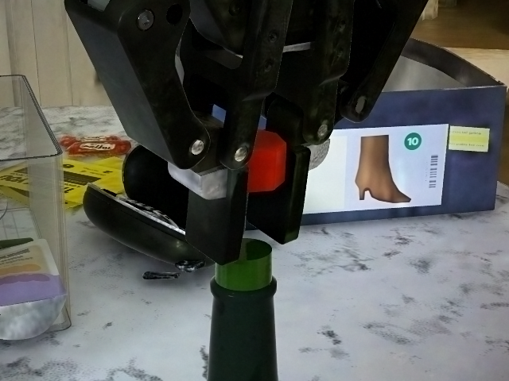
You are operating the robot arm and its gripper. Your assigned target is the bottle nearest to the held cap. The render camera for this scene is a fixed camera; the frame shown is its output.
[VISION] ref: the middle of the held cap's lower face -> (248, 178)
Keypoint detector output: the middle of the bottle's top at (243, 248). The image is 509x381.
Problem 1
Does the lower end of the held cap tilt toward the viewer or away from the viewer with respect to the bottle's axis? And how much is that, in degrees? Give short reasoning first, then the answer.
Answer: If it were straight, the held cap would be seen about 71° from end-on
It's seen about 67° from end-on
Its upper end leans 71 - 67 = 4° toward the viewer, so its lower end points away from the viewer
=> 4° away
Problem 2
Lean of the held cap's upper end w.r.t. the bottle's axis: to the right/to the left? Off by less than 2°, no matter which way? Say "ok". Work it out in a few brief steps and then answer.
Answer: Lower end at (248, 178)
10 mm back along its center line: (250, 151)
If it were straight, that would be at (248, 150)
The difference has a component of 1.9 px to the right
At about 2.94 px/mm, that's 1.9 / 2.94 = 0.6 mm
Its upper end leans asin(0.6 / 10) = 3° that way, so its lower end points to the left
=> right
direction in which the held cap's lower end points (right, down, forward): [-0.07, 0.91, 0.41]
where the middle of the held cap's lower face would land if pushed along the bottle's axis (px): (248, 250)
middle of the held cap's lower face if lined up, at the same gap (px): (243, 177)
